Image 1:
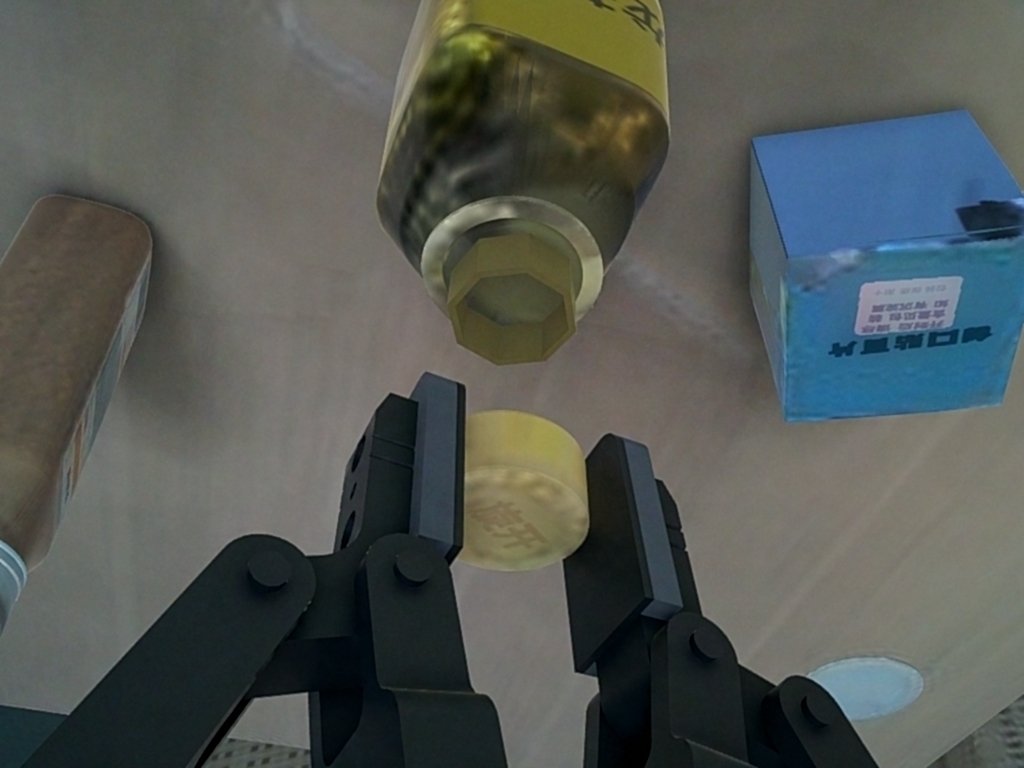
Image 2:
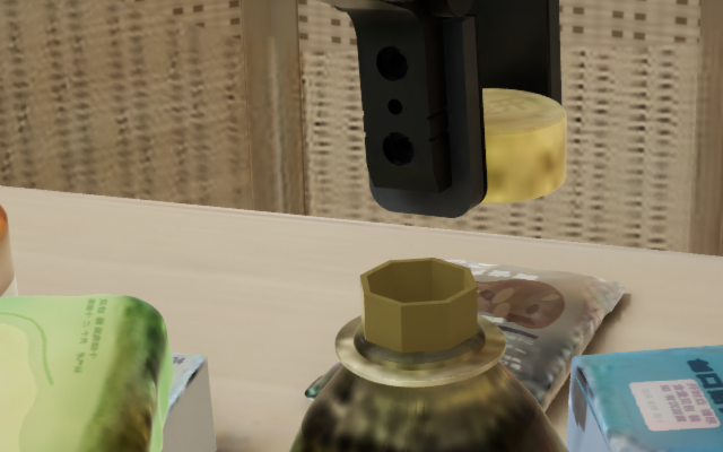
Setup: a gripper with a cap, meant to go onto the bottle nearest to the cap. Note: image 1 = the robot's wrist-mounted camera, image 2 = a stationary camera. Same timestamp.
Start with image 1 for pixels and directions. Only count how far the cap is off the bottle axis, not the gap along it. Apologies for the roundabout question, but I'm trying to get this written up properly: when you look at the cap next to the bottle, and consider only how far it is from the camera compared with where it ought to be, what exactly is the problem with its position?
It's too far from the camera
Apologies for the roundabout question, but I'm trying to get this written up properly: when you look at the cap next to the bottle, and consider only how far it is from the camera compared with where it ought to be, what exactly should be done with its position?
Move it closer to the camera
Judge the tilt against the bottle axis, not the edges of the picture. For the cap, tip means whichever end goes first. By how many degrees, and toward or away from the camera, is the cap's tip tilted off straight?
2 degrees, toward the camera.
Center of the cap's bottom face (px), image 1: (502, 461)
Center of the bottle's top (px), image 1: (512, 318)
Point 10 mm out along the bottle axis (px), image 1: (510, 353)
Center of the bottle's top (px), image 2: (417, 280)
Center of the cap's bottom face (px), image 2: (490, 178)
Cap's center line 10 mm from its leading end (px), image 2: (491, 130)
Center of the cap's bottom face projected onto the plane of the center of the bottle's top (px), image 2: (490, 282)
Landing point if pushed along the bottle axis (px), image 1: (507, 375)
